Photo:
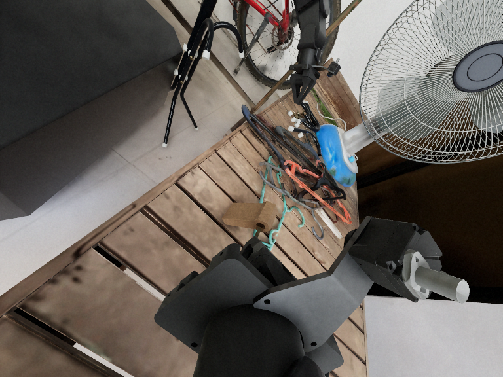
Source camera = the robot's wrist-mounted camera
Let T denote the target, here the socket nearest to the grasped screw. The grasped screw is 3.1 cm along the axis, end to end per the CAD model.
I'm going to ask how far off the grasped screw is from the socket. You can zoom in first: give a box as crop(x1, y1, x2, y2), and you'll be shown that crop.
crop(220, 150, 320, 250)
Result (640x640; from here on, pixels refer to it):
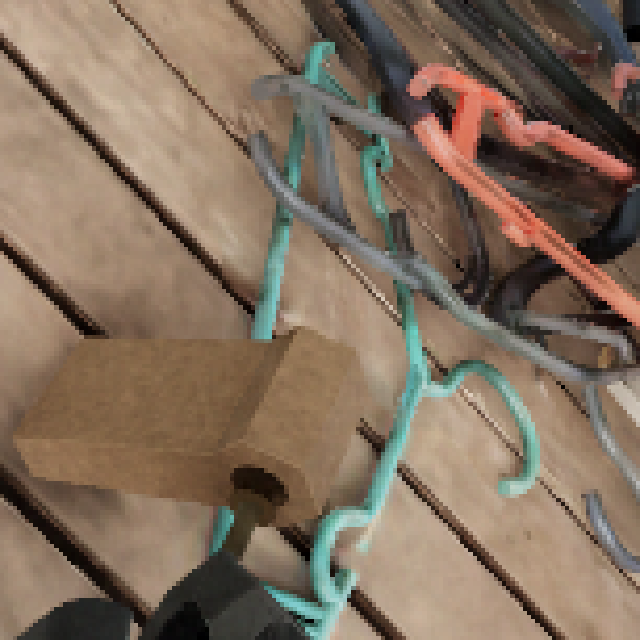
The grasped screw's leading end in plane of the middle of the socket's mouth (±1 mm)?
yes
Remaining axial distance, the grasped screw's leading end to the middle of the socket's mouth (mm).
0.5 mm
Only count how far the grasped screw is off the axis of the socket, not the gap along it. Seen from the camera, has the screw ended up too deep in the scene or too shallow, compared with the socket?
Too deep
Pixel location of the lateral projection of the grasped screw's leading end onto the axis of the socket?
(258, 489)
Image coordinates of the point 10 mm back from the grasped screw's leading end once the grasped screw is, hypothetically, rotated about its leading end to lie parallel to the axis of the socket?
(237, 537)
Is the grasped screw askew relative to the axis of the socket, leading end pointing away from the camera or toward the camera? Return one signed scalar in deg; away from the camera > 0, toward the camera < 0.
5
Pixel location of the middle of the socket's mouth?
(259, 487)
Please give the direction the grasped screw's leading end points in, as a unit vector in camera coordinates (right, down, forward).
[0.38, -0.54, 0.75]
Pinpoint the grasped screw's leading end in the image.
(256, 497)
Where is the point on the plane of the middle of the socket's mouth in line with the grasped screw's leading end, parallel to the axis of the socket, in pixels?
(257, 495)
